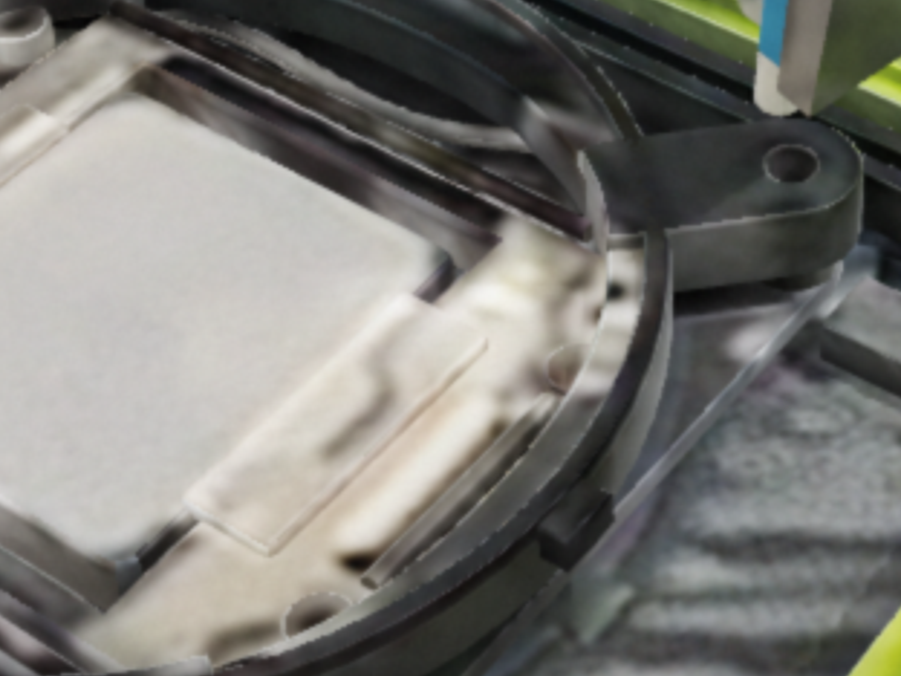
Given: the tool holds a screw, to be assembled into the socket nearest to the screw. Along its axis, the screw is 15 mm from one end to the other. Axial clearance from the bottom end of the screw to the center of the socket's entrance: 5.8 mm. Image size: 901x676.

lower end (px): [778, 100]
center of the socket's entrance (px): [791, 163]
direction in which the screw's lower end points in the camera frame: [-0.04, 0.69, 0.73]
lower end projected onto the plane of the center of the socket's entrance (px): [777, 153]
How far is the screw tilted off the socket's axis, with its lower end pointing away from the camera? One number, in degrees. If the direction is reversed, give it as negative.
+6
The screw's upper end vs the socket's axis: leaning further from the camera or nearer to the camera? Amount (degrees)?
nearer, 6°
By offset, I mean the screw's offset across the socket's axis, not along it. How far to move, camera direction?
1.1 mm toward the camera.
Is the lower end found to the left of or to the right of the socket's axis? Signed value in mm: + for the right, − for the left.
-1.2
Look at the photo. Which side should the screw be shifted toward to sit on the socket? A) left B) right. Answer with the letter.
B
